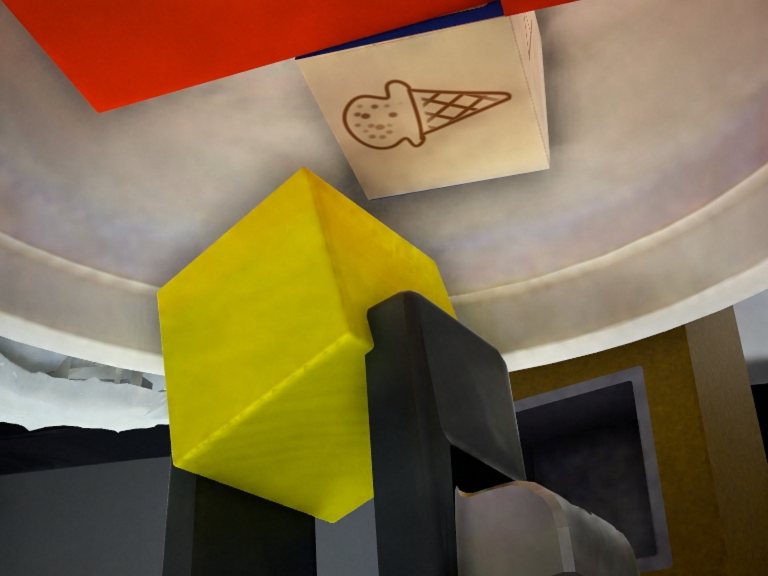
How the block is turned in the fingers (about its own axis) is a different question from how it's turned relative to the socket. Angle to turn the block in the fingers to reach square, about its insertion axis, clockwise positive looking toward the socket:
+10.7°
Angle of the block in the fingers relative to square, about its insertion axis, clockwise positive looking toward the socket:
-10.7°
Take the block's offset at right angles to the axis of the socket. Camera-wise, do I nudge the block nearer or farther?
nearer
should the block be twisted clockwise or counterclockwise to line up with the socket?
clockwise
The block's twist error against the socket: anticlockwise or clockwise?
The twist error is anticlockwise.
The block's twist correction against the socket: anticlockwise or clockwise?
The twist correction is clockwise.
